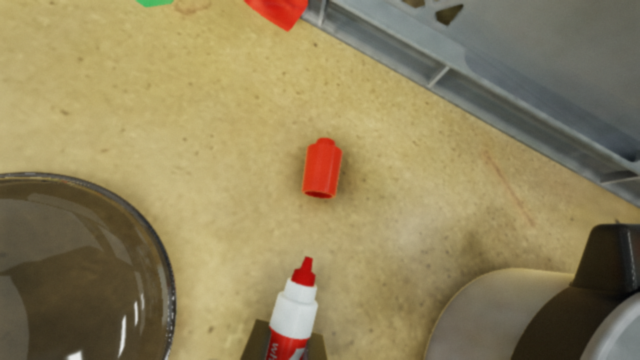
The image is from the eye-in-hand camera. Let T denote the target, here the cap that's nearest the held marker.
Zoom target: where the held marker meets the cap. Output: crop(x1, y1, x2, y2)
crop(210, 150, 420, 360)
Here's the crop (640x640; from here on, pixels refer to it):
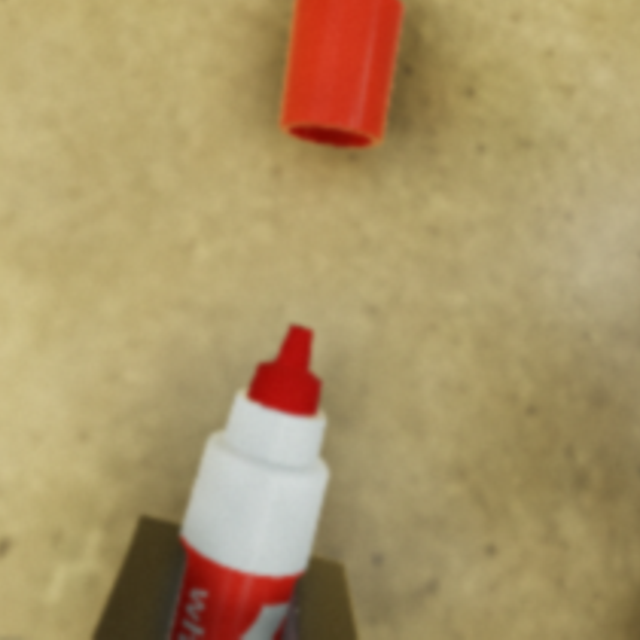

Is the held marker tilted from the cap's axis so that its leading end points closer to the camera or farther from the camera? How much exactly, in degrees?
1° closer

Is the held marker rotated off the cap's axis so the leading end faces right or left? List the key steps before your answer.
Leading end at [302, 327]
30 mm back along its center line: [238, 569]
If it were straight, that would be at [266, 577]
The difference has a component of 29.0 px left
At about 7.95 px/mm, that's 29.0 / 7.95 = 3.6 mm
Its tail end leans asin(3.6 / 30) = 7° that way, so its leading end points right
Final answer: right

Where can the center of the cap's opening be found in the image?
[330, 136]

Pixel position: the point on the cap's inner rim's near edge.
[331, 127]

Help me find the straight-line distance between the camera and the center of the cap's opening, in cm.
11.0 cm

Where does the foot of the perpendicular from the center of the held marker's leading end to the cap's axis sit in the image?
[303, 324]

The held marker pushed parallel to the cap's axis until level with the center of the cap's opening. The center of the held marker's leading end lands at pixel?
[330, 127]
